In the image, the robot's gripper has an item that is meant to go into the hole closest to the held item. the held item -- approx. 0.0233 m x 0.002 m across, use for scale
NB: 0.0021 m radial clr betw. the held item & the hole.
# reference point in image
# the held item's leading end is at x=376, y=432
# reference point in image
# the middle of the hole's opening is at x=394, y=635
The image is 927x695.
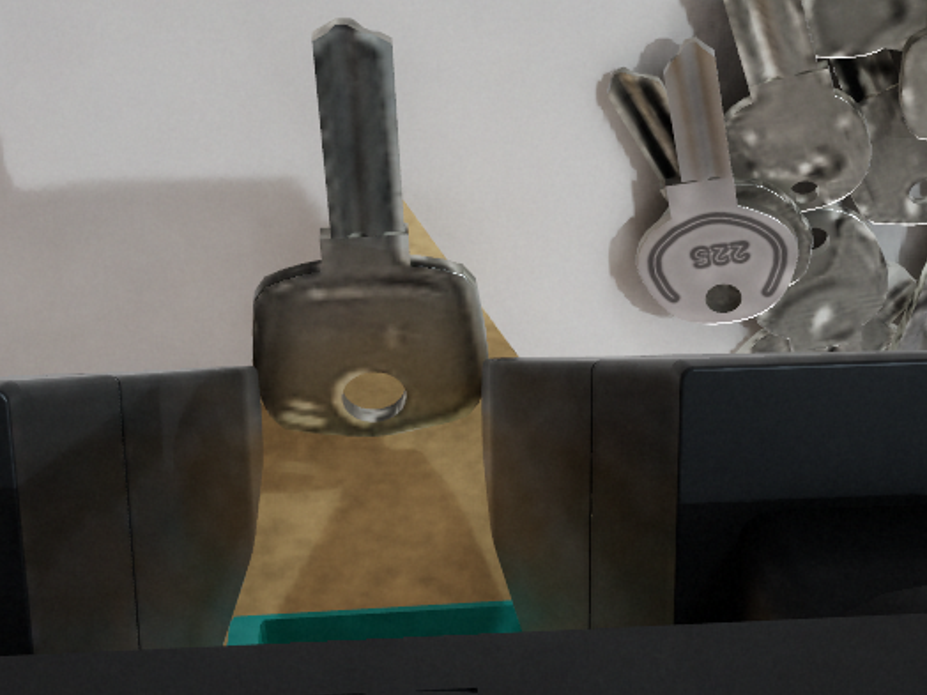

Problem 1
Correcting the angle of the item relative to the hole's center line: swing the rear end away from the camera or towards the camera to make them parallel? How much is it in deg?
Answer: Towards, 1°
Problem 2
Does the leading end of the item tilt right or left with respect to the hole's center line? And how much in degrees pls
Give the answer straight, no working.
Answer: Left, 1°
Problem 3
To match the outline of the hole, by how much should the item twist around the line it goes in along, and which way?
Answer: Clockwise, 2°.
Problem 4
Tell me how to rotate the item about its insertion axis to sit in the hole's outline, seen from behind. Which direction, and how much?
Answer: Clockwise, 2 degrees
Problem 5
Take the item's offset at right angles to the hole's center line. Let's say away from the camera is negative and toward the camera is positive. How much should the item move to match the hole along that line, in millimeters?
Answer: +14.2 mm
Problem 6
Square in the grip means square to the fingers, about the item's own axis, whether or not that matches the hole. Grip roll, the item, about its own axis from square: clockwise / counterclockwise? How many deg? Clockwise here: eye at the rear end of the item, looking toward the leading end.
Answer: Counterclockwise, 1°
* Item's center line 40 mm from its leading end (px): x=349, y=91
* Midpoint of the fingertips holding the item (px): x=391, y=399
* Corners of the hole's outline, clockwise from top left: x=260, y=620, x=528, y=604, x=532, y=651, x=255, y=668
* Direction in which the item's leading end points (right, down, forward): [0.01, 0.83, 0.56]
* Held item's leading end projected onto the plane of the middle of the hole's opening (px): x=386, y=535
